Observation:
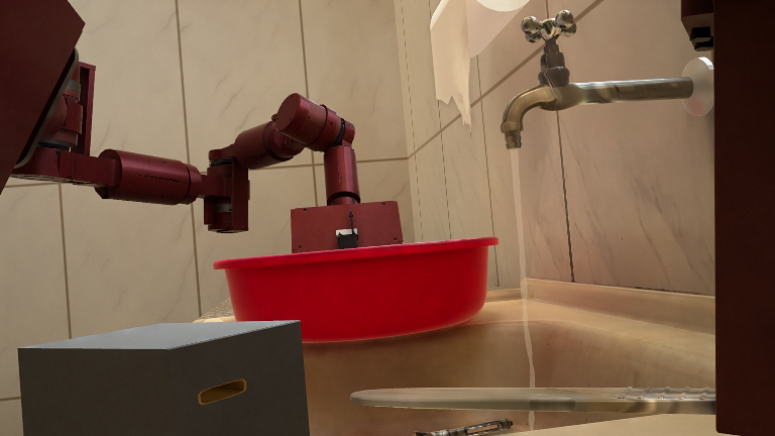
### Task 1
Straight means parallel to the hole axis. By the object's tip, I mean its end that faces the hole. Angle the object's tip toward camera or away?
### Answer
away

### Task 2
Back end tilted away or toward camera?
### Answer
away

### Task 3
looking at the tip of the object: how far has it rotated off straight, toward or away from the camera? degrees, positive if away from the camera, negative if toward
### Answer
-2.9°

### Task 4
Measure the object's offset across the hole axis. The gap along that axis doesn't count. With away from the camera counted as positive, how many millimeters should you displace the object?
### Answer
-5.5 mm

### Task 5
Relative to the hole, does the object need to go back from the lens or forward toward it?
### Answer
Forward toward the lens, 5.5 mm.

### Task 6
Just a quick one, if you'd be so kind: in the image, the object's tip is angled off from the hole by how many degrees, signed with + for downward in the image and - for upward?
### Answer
+1.7°
